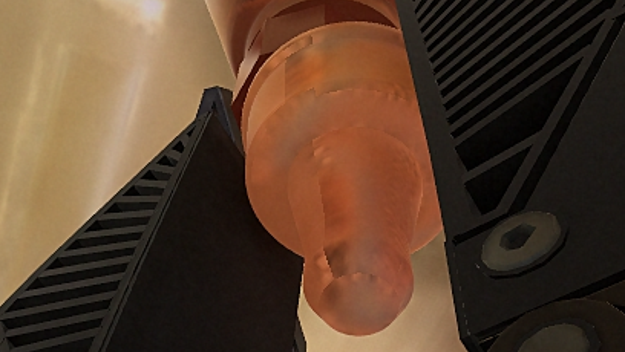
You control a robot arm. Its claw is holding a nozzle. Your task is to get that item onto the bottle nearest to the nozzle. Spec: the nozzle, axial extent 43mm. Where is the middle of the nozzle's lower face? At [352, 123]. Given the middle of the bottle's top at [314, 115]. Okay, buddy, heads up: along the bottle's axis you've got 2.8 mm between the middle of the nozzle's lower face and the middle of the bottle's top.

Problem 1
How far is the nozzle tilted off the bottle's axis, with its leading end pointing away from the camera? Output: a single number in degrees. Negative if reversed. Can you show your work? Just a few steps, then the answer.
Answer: Leading end at [352, 123]
30 mm back along its center line: [359, 241]
If it were straight, that would be at [357, 247]
The difference has a component of 6.1 px towards the camera
At about 6.94 px/mm, that's 6.1 / 6.94 = 0.9 mm
Its back end leans asin(0.9 / 30) = 2° that way, so its leading end points away from the camera
So: 2

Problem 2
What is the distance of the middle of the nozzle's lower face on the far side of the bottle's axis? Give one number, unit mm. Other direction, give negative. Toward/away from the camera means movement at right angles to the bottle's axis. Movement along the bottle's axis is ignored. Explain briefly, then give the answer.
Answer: Leading end at [352, 123], bottle at [314, 115]
Gap along the axis ≈ 2.8 mm
Pushed straight on, it lands at [352, 114]
Its miss has a component of 0.5 px towards the camera
Scale that way ≈ 5.87 px/mm
Offset = 0.5 / 5.87 = 0.1 mm
So: -0.1

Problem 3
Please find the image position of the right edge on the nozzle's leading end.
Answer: [463, 123]

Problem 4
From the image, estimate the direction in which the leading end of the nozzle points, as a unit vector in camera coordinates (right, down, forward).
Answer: [0.04, -0.47, 0.88]

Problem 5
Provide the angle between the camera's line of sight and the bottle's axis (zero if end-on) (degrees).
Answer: 28
